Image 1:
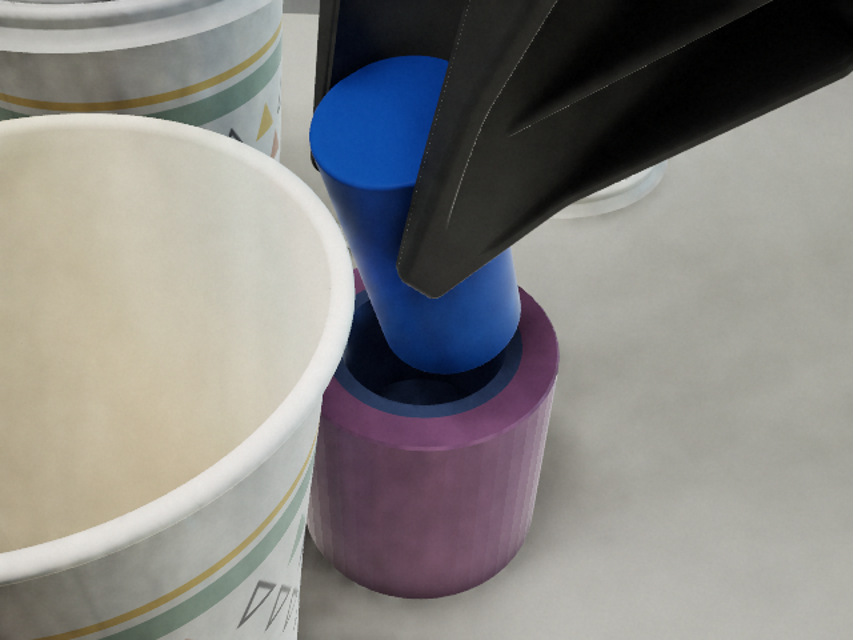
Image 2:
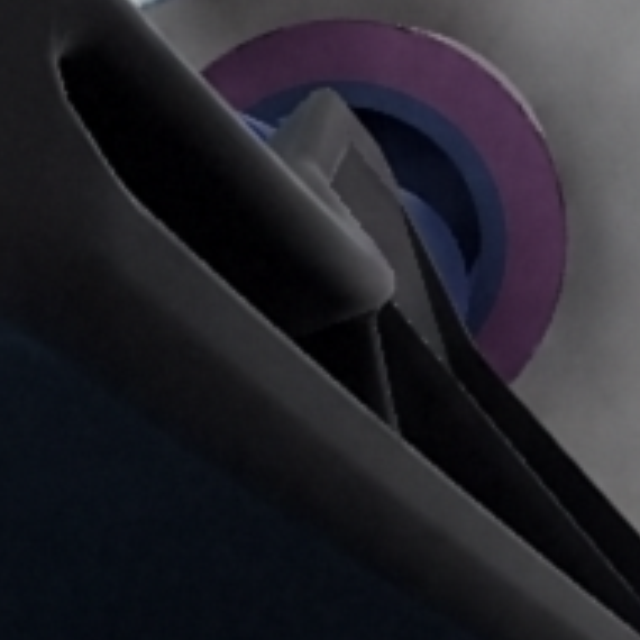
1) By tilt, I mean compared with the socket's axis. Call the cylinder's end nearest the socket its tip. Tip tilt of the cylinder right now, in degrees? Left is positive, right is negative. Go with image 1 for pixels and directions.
-10.6°

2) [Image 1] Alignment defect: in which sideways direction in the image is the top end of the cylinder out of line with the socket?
Left

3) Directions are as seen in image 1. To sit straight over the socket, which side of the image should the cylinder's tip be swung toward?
Left

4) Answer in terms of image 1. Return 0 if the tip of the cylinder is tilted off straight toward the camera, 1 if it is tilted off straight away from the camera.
1

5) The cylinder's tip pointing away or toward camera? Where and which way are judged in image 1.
away

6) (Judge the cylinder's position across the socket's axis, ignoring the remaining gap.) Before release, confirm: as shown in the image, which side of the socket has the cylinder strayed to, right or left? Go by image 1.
Right

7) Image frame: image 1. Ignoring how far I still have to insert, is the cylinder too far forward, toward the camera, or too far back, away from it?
It's too far back.

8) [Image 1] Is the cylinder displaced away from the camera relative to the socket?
Yes

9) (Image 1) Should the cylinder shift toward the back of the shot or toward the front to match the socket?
Toward the front
